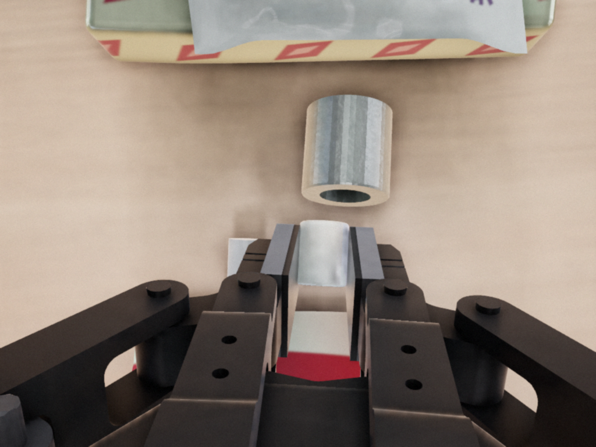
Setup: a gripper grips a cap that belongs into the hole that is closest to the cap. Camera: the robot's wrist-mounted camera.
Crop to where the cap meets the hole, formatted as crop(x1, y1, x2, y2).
crop(220, 170, 410, 360)
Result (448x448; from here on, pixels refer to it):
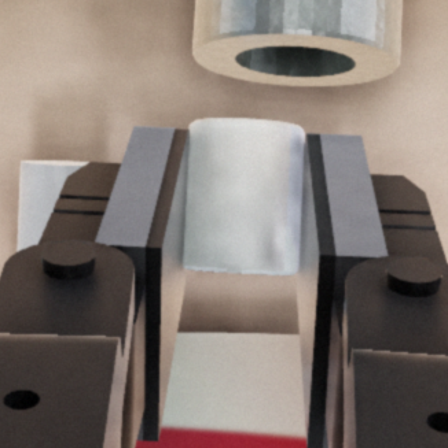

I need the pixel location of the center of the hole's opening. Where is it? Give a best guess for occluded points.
(295, 62)

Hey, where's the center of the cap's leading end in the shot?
(247, 123)

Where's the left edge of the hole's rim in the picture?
(234, 58)

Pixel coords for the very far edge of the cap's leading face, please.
(247, 129)

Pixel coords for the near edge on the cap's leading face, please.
(246, 117)

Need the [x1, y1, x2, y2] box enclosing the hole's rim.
[234, 45, 355, 77]

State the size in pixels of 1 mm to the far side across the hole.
2.0

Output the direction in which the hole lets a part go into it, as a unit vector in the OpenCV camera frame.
[0.07, -0.98, 0.20]

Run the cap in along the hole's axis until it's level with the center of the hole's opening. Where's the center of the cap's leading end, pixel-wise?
(251, 53)

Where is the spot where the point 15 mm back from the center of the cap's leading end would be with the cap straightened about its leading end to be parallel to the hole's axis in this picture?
(239, 242)

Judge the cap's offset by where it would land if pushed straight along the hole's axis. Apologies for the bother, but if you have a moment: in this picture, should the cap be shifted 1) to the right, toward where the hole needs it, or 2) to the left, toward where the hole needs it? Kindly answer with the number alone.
1

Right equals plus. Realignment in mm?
5.6 mm

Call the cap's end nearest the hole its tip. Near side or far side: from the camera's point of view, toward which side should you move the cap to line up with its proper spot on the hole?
Far side

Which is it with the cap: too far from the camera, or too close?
Too close to the camera, 3.0 mm.

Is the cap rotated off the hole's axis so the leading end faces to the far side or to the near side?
near side

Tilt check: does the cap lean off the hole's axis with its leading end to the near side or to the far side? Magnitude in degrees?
near side, 6 deg

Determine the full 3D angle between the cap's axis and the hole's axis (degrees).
6 deg
